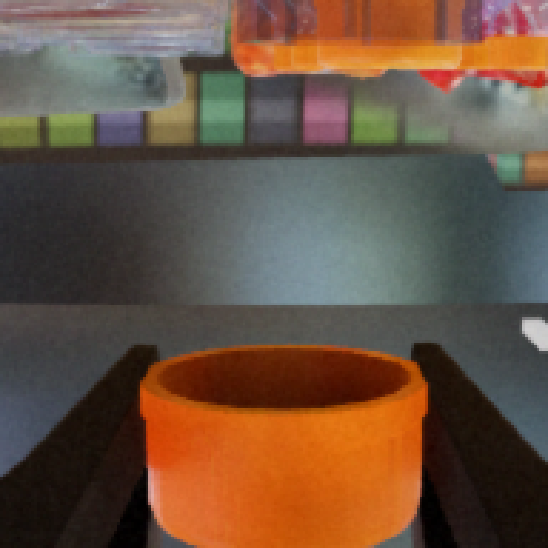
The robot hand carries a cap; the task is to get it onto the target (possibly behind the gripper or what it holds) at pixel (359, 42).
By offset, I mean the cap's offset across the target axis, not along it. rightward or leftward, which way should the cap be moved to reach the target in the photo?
rightward

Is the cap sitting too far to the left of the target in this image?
Yes

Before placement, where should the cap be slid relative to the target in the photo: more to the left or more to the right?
It should be slid more to the right.

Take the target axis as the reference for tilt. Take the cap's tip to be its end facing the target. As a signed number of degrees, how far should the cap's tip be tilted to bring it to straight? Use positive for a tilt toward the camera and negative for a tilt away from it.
+4°

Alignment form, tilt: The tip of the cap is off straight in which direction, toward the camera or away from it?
The tip is off straight by 4° away from the camera.

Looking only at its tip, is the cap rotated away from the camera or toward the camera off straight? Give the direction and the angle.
Away from the camera, 4°
